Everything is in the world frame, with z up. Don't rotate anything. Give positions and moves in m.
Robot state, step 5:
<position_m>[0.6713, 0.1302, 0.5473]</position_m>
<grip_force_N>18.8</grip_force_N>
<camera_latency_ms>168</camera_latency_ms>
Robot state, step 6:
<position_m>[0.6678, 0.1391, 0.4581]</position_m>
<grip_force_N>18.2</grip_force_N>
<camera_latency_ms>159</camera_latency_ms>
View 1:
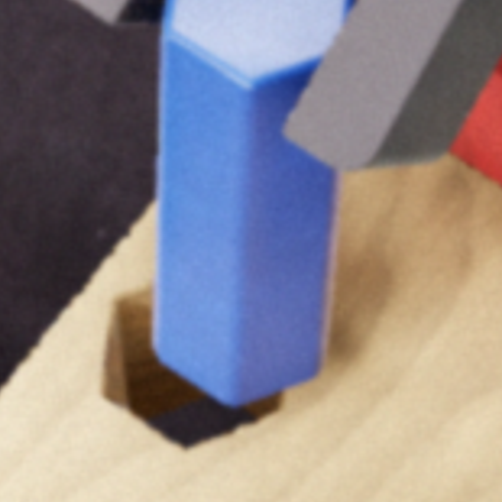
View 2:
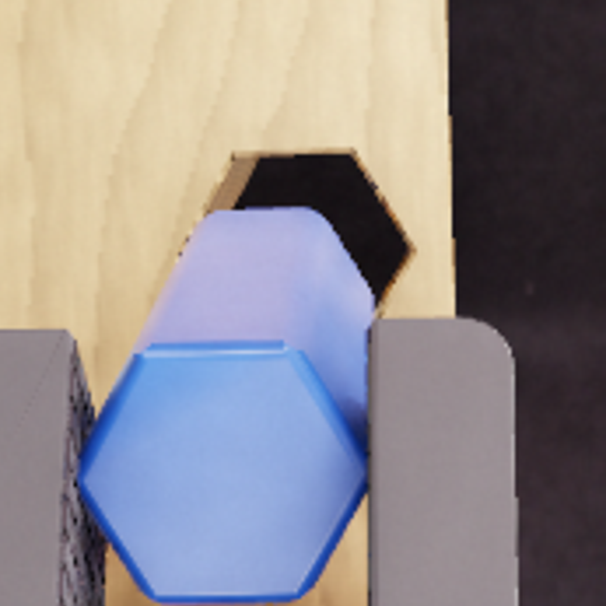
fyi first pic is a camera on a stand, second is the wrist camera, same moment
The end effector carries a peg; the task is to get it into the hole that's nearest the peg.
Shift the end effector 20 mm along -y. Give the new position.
[0.6678, 0.1191, 0.4581]
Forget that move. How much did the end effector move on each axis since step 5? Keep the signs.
[-0.0035, 0.0089, -0.0892]
